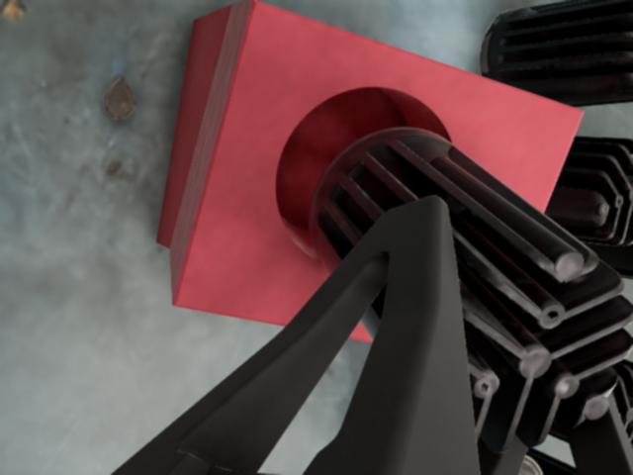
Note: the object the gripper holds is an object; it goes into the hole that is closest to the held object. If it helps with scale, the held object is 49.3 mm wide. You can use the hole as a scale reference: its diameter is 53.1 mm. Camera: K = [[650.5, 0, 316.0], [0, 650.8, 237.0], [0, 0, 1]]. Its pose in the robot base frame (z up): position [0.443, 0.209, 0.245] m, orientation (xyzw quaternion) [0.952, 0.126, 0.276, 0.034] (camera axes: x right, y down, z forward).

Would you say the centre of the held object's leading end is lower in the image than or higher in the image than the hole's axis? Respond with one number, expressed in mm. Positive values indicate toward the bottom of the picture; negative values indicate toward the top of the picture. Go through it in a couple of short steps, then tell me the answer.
Leading end at (393, 212), hole at (368, 183)
Gap along the axis ≈ 3.7 mm
Pushed straight in, it lands at (389, 209)
Its miss has a component of 27.0 px toward the bottom of the picture
Scale that way ≈ 3.42 px/mm
Offset = 27.0 / 3.42 = 7.9 mm
So: 7.9
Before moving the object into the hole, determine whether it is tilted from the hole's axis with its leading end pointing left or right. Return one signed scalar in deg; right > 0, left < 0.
0
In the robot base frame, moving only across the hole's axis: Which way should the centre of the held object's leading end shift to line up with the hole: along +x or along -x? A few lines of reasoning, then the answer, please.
Move right ≈ -6.3 mm, along [0.89, 0.32, 0.31]
Move toward the bottom of the picture ≈ -7.9 mm, along [0.38, -0.92, -0.14]
x: -6.3 × 0.89 + -7.9 × 0.38 = -8.6 mm
So: -x
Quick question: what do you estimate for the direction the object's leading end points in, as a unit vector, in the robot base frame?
[0.20, 0.32, -0.92]
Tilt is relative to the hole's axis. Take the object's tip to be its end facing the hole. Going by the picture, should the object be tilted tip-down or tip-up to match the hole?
tip-down
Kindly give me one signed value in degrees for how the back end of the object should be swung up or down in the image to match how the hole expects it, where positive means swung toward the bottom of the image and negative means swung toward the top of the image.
-5°
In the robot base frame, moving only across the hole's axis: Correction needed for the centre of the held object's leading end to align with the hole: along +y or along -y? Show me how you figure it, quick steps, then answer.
Move right ≈ -6.3 mm, along [0.89, 0.32, 0.31]
Move toward the bottom of the picture ≈ -7.9 mm, along [0.38, -0.92, -0.14]
y: -6.3 × 0.32 + -7.9 × -0.92 = 5.3 mm
So: +y
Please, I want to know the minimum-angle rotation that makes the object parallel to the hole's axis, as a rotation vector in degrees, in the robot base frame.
[-5, -2, -2]
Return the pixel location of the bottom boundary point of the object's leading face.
(387, 290)
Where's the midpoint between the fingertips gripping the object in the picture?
(489, 272)
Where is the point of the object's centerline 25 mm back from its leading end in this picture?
(427, 249)
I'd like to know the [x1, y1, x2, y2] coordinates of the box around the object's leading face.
[308, 126, 474, 290]
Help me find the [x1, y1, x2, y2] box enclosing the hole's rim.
[275, 86, 456, 271]
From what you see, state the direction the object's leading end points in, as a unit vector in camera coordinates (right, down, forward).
[-0.23, -0.39, 0.89]
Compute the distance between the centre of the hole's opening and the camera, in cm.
18.4 cm
